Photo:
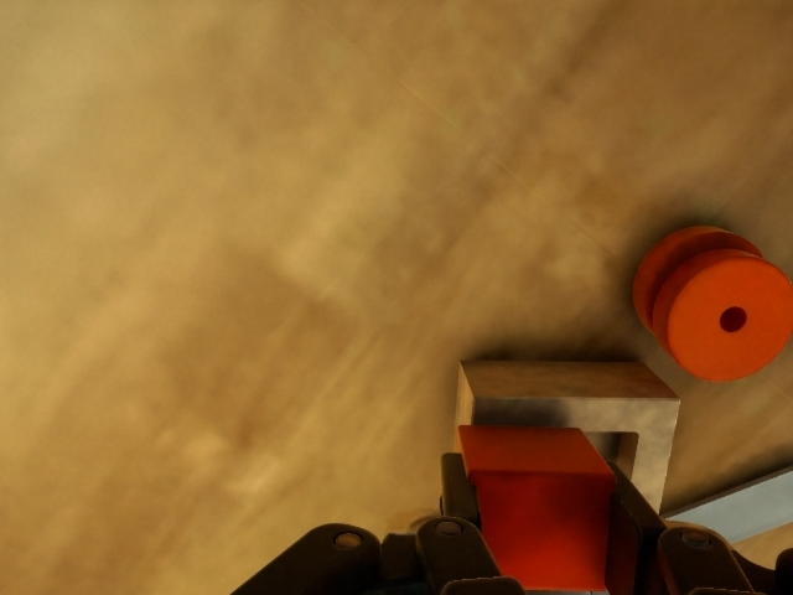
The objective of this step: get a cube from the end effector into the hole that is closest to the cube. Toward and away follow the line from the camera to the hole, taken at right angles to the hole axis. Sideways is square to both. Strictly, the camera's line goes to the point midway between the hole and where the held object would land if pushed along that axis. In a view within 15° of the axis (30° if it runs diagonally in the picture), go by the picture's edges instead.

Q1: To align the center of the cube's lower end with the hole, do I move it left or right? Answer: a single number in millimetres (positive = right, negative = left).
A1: 10.7
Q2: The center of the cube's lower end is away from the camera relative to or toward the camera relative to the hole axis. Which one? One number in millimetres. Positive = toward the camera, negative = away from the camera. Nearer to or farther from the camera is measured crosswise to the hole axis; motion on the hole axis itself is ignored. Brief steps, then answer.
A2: Leading end at (516, 475), hole at (563, 485)
Gap along the axis ≈ 4.5 mm
Pushed straight in, it lands at (513, 466)
Its miss has a component of 37.3 px toward the camera
Scale that way ≈ 3.02 px/mm
Offset = 37.3 / 3.02 = 12.4 mm
So: 12.4
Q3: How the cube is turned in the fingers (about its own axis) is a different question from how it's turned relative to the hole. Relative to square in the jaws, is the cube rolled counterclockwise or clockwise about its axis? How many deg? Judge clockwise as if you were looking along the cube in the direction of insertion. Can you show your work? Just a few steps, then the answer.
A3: Across its leading end, its midline runs from (455, 473) to (578, 477)
Square in the fingers, that would run from (455, 472) to (577, 478)
So it's rolled about 1° counterclockwise
So: counterclockwise, 1 degree
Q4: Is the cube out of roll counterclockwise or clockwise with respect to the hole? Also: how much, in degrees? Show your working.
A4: Across its leading end, its midline runs from (455, 473) to (578, 477)
Matched to the hole, that would run from (455, 472) to (577, 478)
So it's rolled about 1° counterclockwise
So: counterclockwise, 1 degree
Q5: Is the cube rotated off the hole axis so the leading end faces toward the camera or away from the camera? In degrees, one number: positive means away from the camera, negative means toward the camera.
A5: 12
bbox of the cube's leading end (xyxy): [454, 423, 580, 526]
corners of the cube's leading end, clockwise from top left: (457, 423), (580, 426), (575, 526), (454, 523)
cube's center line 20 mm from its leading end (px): (529, 508)
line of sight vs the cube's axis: 24 degrees
